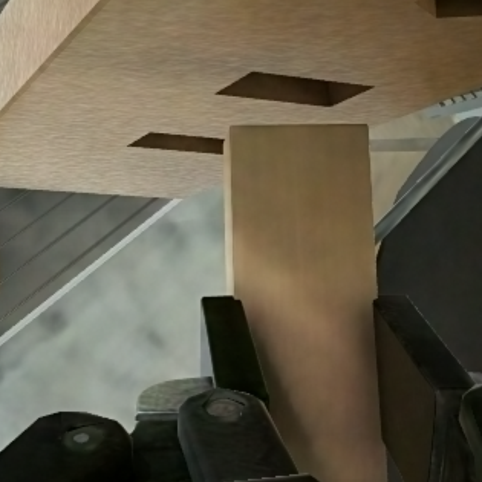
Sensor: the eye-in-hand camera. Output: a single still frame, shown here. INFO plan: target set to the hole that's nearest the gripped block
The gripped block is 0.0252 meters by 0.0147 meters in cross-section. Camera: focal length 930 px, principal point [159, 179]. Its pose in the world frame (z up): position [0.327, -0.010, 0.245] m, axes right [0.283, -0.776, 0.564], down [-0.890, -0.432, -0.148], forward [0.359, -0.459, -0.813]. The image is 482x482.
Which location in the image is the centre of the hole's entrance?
[293, 90]
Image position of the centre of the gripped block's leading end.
[292, 133]
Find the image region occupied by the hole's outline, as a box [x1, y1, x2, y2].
[213, 71, 376, 107]
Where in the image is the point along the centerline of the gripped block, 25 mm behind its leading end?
[297, 266]
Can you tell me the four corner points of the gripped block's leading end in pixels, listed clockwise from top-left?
[229, 124], [368, 123], [350, 142], [222, 142]
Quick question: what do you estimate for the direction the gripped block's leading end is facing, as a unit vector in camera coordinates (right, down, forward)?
[-0.01, -0.98, 0.19]
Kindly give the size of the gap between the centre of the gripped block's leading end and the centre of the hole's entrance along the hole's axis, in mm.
12.1
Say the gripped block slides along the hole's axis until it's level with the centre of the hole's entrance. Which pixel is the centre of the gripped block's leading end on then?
[291, 71]
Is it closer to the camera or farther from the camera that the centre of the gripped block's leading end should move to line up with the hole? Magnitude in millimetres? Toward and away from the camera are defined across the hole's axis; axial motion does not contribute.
13.1 mm farther
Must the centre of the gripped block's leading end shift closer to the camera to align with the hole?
No
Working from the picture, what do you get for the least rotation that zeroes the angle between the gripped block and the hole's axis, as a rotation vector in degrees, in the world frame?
[0, -1, 0]
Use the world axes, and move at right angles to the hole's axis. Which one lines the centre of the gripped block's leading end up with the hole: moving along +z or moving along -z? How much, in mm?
9.4 mm -z
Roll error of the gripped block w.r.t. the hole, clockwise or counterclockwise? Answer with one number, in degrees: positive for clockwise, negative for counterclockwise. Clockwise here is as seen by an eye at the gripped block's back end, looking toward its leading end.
-20.3
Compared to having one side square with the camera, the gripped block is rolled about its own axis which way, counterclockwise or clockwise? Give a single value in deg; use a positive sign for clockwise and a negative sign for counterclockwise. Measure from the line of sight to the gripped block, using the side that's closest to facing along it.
9.8
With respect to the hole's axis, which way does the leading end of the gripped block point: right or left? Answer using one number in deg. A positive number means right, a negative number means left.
-0.7
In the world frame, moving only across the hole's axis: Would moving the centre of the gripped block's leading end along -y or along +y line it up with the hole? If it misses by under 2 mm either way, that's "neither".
-y
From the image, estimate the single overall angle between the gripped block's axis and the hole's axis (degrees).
0.9
